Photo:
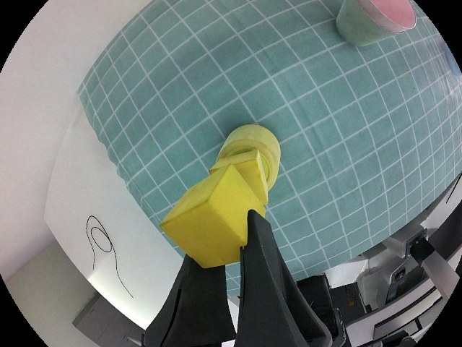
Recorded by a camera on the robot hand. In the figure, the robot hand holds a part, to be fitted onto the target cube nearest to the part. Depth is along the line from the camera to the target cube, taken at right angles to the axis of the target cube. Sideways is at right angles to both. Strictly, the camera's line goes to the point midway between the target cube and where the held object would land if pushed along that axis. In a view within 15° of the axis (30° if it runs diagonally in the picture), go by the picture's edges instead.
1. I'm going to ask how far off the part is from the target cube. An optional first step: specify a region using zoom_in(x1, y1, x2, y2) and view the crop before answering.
zoom_in(160, 100, 300, 240)
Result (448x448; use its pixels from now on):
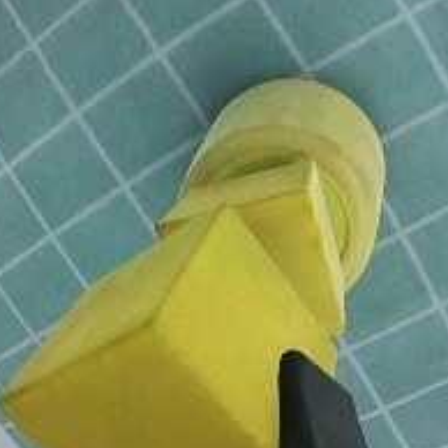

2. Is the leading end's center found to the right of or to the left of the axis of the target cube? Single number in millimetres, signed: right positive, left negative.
-4.7

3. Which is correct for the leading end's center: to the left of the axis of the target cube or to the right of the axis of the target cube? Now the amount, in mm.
left, 4.7 mm

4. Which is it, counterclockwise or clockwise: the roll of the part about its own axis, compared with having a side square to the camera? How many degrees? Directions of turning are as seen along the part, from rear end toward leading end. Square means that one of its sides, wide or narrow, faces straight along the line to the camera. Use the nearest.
clockwise, 32 degrees

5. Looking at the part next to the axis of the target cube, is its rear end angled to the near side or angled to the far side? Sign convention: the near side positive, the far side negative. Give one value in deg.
-9

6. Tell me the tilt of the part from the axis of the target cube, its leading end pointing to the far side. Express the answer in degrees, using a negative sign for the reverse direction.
-9

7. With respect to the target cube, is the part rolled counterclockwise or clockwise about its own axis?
counterclockwise

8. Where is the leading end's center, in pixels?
(209, 317)

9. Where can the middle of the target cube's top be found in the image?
(250, 281)

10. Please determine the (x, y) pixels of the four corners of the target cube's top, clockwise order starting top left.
(151, 226), (309, 187), (346, 335), (199, 361)

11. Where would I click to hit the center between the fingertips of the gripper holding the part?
(225, 407)

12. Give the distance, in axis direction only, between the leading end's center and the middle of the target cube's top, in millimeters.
20.6 mm

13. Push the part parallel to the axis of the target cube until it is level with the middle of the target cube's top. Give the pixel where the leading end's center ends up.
(229, 275)
